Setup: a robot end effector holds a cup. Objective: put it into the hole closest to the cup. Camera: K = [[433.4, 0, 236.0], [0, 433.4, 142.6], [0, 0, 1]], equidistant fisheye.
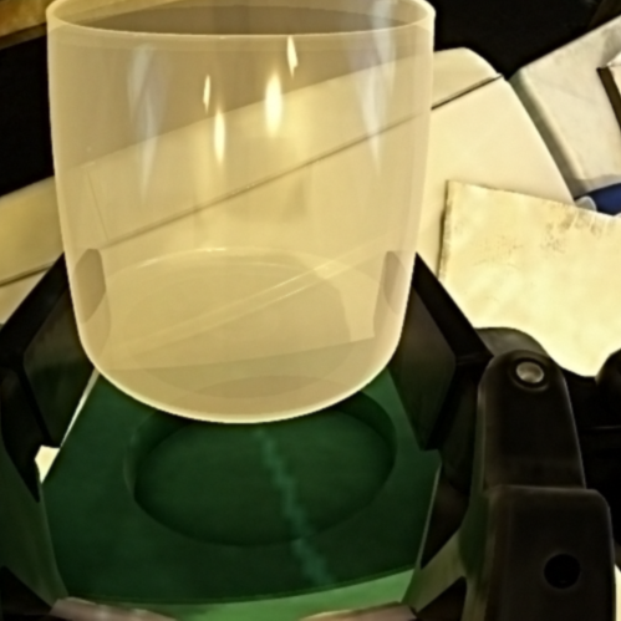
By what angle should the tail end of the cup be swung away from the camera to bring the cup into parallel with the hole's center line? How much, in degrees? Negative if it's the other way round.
8
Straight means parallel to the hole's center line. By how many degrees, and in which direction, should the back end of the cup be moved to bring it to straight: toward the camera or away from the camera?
8°, away from the camera
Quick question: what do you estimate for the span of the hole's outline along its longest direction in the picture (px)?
276
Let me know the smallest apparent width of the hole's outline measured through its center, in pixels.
168
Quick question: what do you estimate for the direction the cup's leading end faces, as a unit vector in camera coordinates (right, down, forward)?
[0.00, 0.99, 0.14]
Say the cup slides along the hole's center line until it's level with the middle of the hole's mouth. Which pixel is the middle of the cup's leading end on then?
(260, 464)
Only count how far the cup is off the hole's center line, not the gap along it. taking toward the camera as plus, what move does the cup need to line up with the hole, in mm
-8.5 mm
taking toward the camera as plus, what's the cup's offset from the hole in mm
+8.5 mm
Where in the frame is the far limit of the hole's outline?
(248, 377)
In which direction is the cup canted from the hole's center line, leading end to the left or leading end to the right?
left
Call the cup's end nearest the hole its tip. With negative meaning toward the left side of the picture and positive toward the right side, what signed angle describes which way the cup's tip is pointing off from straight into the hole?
-7°
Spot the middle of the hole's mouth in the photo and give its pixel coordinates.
(258, 442)
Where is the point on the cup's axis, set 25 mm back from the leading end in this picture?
(240, 202)
